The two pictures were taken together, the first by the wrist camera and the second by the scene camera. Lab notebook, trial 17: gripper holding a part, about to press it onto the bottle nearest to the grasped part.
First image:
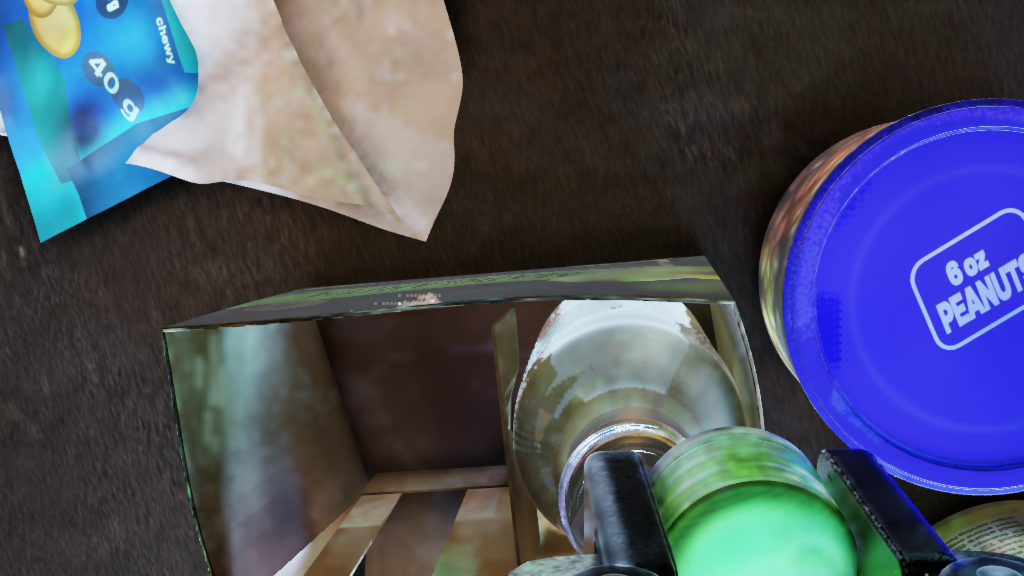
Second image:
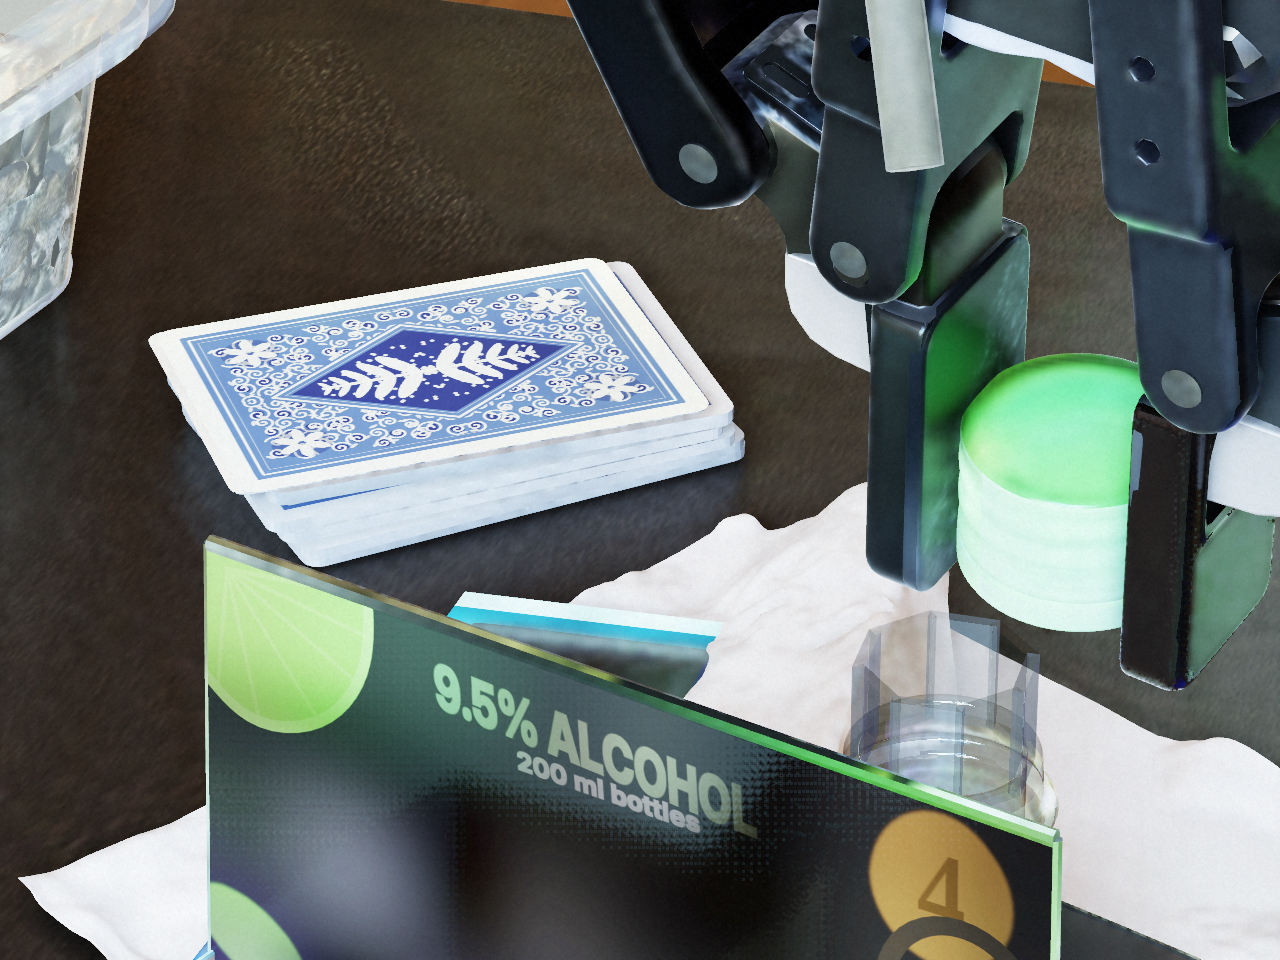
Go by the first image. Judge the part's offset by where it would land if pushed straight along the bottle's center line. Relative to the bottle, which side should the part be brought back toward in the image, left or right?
Left
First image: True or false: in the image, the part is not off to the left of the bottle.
True
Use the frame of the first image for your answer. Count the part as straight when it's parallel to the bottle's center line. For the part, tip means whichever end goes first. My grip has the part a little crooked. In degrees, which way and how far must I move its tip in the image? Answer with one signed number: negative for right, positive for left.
-2°
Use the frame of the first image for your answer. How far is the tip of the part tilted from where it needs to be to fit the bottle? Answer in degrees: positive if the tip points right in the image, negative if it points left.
-2°
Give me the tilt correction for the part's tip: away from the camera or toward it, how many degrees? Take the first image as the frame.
Away from the camera, 10°
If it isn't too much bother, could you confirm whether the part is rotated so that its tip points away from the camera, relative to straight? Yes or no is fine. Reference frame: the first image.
No
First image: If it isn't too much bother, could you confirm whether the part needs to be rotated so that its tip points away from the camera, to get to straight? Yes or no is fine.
Yes
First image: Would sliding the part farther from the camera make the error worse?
No
